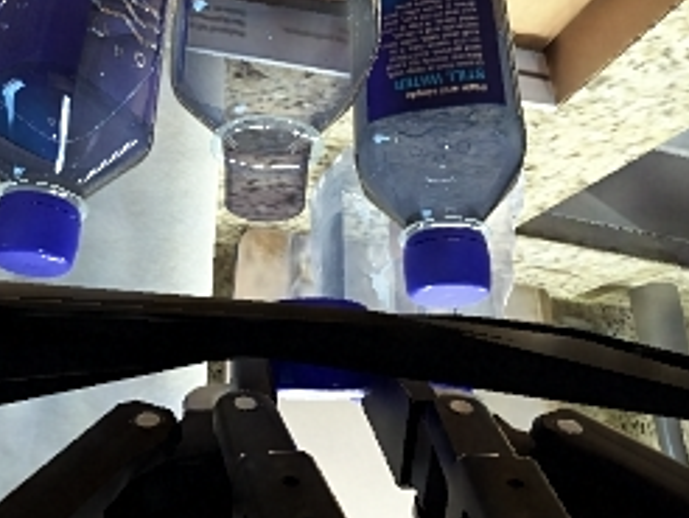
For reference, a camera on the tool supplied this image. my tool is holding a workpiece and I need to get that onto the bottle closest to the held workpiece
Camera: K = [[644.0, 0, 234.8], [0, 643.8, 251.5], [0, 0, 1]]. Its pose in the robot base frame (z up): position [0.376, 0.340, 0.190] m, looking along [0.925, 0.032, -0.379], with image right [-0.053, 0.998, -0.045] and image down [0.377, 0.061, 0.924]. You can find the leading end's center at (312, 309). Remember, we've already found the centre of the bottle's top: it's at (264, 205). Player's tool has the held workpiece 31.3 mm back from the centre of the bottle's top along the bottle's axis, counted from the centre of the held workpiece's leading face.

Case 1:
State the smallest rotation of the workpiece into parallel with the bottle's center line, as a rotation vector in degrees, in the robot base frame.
[2, -5, 0]
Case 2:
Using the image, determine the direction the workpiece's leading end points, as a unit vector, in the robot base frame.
[-0.10, -0.03, -0.99]
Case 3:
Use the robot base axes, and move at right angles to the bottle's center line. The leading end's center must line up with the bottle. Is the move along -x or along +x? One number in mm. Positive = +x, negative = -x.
4
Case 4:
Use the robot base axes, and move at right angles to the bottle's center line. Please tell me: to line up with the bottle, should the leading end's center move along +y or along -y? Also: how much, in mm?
-y, 13 mm
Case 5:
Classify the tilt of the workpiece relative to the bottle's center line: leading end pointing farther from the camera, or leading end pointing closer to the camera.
Closer
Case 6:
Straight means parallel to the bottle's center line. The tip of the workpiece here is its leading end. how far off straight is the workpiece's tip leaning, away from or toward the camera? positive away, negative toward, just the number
-6°
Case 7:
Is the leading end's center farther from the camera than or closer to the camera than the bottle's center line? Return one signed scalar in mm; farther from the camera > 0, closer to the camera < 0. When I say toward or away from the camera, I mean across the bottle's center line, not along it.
-3
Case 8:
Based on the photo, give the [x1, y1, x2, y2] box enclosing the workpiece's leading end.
[256, 297, 369, 319]
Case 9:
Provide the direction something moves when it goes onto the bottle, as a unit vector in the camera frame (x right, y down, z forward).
[0.04, -0.92, 0.38]
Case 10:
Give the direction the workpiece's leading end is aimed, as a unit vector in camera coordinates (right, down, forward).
[0.02, -0.96, 0.29]
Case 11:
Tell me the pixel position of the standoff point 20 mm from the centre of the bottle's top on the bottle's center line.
(262, 271)
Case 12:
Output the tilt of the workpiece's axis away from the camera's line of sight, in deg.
78°
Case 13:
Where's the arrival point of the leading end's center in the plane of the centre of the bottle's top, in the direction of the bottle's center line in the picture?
(312, 201)
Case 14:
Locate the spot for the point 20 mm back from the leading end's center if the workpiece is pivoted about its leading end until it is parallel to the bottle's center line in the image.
(312, 386)
